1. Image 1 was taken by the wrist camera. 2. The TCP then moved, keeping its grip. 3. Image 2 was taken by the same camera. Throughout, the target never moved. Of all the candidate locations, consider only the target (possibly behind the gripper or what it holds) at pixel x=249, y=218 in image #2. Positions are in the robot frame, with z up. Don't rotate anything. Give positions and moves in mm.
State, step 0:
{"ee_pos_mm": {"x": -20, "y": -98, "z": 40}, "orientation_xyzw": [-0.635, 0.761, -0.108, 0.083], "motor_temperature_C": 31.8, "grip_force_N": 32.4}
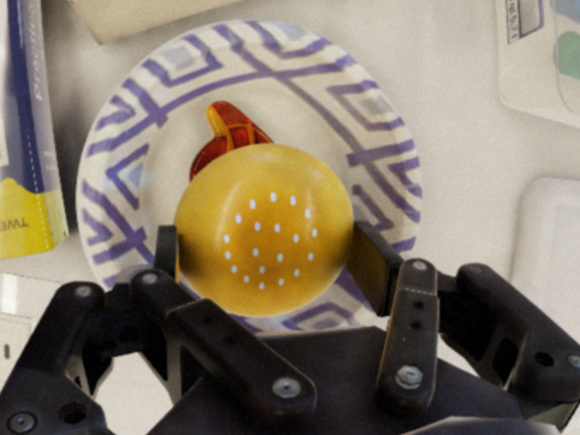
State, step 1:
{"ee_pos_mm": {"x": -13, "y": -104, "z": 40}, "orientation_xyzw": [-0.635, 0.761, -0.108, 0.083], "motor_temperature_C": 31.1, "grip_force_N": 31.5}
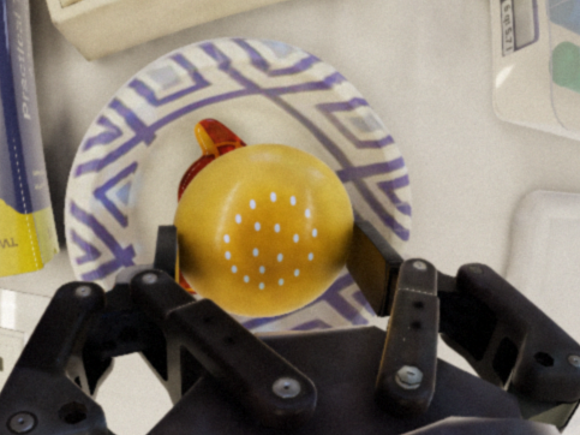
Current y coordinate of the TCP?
-104 mm
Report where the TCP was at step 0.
{"x": -20, "y": -98, "z": 40}
